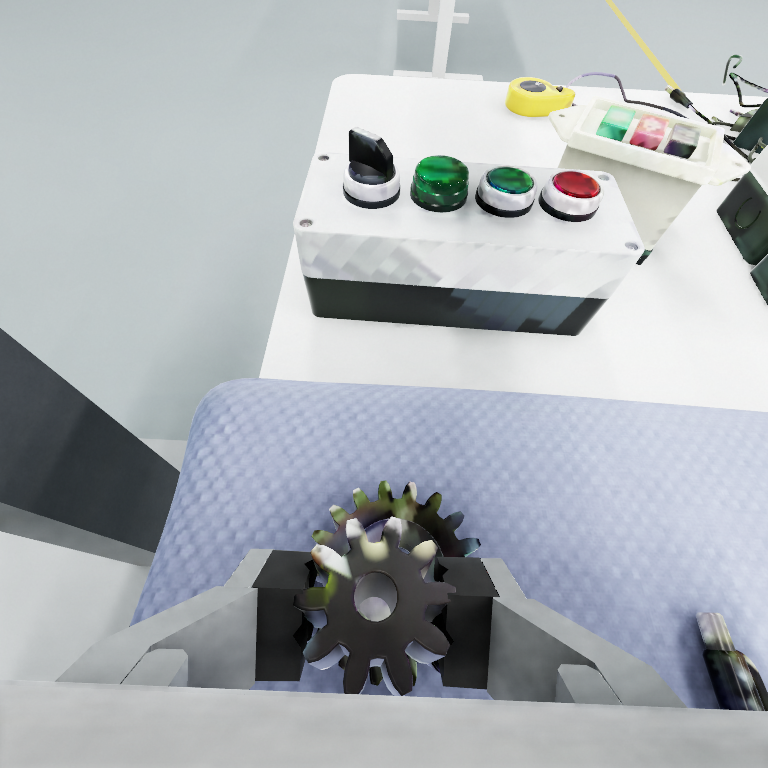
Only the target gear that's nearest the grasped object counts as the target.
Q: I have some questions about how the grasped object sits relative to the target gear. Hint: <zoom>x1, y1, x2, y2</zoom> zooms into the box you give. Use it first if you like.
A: <zoom>120, 330, 530, 740</zoom>
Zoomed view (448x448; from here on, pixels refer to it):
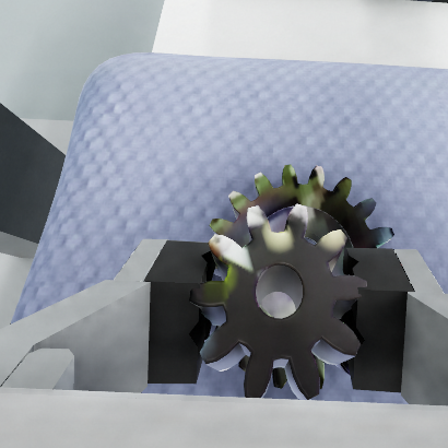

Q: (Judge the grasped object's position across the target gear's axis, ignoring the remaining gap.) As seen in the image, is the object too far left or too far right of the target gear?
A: Too far left

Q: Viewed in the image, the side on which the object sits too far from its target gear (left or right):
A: Left
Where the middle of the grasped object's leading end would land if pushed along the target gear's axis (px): (276, 313)
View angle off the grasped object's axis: 8°
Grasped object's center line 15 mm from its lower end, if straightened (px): (278, 311)
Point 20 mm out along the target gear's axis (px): (307, 250)

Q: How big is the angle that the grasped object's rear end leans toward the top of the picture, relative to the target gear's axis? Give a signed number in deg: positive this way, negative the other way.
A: +7
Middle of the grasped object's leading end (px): (277, 313)
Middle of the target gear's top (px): (301, 262)
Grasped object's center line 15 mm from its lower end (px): (278, 300)

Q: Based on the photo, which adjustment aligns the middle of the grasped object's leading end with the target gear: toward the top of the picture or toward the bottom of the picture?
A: Up
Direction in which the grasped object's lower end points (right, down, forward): [-0.03, 0.62, 0.78]
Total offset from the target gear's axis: 12.2 mm
